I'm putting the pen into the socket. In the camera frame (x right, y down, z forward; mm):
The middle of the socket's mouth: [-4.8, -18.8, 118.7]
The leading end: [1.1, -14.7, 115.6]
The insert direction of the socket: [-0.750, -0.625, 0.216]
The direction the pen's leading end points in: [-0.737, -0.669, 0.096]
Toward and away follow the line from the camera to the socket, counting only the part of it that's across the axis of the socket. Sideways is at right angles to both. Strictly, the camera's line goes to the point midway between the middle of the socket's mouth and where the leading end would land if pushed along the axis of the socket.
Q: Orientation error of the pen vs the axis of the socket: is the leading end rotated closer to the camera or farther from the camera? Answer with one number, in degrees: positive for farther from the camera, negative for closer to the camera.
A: -7

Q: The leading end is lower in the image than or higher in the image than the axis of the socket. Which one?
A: higher

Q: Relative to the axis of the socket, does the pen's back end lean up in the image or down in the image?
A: down

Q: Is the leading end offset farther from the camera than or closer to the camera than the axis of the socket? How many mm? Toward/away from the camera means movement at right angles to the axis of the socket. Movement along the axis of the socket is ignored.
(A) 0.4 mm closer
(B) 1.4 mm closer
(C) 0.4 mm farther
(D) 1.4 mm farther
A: B
